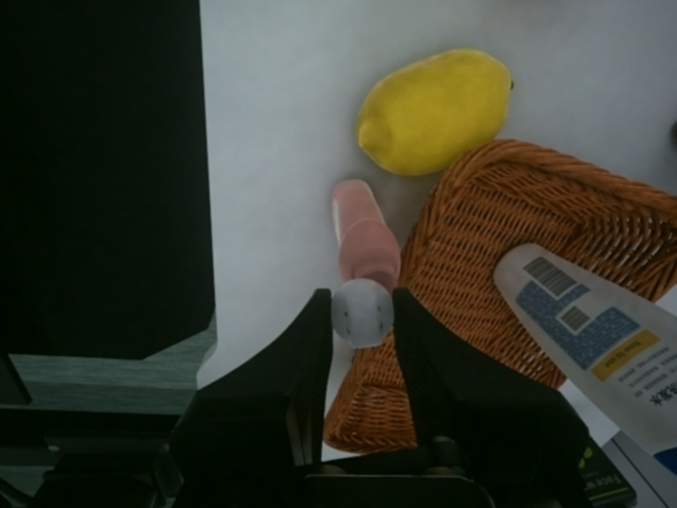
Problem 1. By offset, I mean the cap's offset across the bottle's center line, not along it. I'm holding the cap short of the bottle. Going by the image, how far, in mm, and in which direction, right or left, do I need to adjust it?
9.9 mm, right
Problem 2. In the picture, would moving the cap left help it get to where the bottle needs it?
No
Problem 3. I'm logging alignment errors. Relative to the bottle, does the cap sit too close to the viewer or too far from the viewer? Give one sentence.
It sits too far from the viewer.
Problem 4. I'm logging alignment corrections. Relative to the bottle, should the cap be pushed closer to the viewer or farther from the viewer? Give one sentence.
It should be pushed closer to the viewer.
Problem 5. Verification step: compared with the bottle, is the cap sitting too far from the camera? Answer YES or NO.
YES
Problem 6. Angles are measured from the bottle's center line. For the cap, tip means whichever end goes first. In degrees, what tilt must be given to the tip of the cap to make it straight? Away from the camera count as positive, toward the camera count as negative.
-24°
